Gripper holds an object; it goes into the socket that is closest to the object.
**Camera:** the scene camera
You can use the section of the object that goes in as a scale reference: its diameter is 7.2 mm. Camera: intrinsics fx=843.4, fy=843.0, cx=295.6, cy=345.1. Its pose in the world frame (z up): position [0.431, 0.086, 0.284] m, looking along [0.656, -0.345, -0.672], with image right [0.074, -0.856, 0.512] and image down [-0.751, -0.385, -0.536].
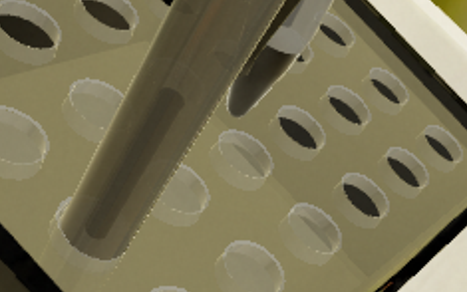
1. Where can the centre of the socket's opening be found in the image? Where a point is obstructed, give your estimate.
(178, 186)

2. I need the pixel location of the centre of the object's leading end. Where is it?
(234, 112)

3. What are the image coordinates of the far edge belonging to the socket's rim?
(188, 169)

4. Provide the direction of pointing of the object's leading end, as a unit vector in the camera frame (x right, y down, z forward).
[-0.45, 0.61, 0.65]

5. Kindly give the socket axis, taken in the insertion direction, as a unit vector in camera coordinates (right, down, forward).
[-0.51, 0.54, 0.67]

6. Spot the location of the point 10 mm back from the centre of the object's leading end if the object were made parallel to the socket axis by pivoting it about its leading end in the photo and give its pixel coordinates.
(264, 65)

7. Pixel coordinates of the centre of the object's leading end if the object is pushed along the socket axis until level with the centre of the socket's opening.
(192, 178)

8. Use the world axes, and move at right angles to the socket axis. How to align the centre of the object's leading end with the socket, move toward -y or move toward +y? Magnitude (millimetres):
2.0 mm +y

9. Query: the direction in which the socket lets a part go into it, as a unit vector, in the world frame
[0.00, 0.00, -1.00]

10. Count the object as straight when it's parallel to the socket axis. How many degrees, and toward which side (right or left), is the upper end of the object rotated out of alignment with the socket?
5° to the left

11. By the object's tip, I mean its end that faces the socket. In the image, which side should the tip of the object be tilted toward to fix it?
Left

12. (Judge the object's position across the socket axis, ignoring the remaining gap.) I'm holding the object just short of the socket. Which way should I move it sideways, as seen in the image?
Left.

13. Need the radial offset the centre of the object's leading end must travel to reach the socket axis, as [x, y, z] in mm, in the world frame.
[-3.5, 2.0, 0.0]

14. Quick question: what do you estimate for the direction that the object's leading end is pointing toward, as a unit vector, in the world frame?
[-0.07, -0.07, -0.99]

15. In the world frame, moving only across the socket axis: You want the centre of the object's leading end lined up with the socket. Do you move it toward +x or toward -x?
-x

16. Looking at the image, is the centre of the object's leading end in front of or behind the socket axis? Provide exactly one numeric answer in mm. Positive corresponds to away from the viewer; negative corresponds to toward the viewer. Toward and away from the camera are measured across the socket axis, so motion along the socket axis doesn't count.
+3.8

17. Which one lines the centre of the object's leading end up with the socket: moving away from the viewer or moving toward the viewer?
toward

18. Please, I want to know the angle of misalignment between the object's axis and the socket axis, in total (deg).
6
